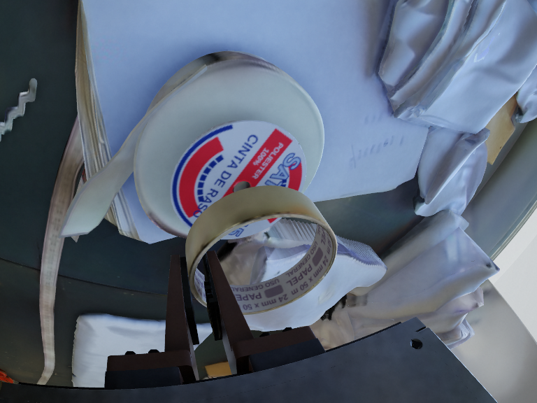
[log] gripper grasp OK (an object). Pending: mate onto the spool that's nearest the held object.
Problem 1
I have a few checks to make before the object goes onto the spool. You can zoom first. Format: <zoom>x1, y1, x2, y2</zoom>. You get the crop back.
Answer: <zoom>110, 80, 390, 360</zoom>
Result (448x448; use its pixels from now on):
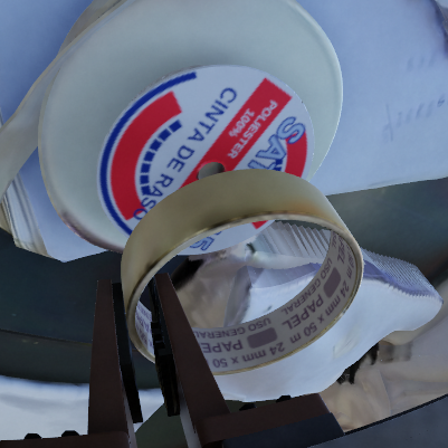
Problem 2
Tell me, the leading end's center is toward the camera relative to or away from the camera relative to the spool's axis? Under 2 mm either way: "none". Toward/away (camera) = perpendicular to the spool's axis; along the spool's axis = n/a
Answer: Away
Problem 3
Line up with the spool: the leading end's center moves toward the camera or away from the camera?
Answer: Toward
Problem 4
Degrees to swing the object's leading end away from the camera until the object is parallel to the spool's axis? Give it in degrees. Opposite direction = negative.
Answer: -5
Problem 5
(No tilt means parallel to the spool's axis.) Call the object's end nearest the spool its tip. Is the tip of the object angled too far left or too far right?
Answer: Too far right
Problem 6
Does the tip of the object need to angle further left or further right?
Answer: Further left
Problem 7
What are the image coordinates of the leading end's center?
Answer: [233, 263]
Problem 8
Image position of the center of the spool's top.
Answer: [212, 174]
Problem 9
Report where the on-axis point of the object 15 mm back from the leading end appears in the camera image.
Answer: [245, 294]
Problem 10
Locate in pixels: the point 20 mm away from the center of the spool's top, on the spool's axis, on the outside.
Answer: [230, 211]
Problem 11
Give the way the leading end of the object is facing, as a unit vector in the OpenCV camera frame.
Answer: [-0.29, -0.58, 0.76]
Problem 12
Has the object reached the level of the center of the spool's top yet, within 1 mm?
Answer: No
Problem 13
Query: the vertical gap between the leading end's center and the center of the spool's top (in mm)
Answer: 21
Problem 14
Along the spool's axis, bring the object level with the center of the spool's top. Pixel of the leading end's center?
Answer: [216, 225]
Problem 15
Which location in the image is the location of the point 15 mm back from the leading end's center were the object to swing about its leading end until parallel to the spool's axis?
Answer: [248, 295]
